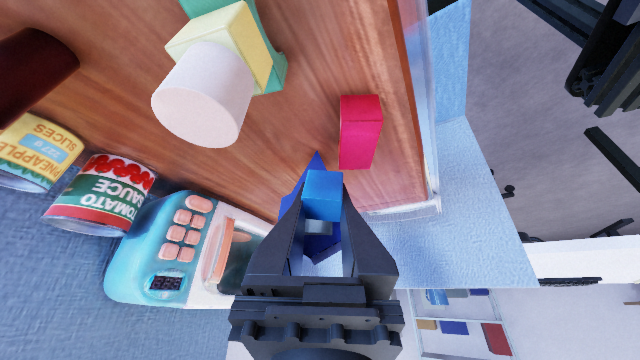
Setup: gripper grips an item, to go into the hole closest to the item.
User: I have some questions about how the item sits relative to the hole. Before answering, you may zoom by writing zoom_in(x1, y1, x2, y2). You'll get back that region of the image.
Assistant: zoom_in(270, 170, 390, 290)
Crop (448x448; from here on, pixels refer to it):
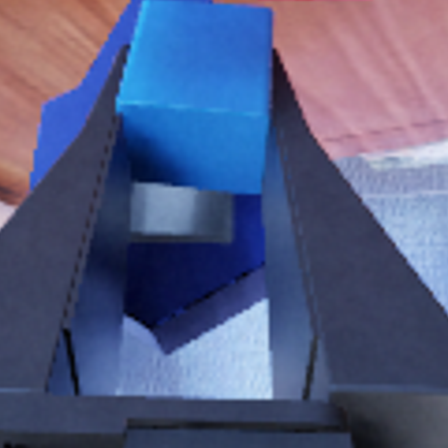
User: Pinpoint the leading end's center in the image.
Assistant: (201, 134)
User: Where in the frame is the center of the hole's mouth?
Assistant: (159, 169)
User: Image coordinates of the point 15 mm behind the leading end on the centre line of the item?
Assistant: (201, 94)
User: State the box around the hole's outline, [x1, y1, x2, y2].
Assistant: [88, 112, 225, 234]
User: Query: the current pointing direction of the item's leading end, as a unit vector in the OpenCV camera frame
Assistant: [0.02, 0.68, 0.73]
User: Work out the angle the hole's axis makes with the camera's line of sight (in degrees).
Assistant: 23
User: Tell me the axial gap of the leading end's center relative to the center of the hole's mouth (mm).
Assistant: 9.1
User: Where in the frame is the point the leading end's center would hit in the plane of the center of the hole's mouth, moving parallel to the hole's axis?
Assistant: (204, 150)
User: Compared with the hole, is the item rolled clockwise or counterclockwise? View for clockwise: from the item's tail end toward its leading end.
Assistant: clockwise
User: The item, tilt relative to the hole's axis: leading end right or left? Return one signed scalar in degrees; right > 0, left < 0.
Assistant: -5
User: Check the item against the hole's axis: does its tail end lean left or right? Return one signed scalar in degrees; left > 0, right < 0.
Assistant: -5
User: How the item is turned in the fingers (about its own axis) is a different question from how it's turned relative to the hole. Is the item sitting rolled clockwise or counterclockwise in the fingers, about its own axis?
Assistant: clockwise
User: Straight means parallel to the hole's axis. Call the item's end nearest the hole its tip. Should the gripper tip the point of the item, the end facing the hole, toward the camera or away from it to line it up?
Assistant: Away from it
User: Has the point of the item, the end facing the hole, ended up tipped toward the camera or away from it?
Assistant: Toward the camera
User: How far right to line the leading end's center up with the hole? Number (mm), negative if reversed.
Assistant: -11.4
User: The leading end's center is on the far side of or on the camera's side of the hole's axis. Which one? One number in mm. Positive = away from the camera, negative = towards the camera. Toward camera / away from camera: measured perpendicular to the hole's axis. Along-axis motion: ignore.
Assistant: 2.2
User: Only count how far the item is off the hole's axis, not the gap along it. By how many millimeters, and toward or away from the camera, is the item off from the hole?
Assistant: 2.2 mm away from the camera.
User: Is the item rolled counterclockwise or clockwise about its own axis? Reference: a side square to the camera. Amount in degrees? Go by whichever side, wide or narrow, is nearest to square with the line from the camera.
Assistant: 7° clockwise
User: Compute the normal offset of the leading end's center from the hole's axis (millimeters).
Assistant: 11.6
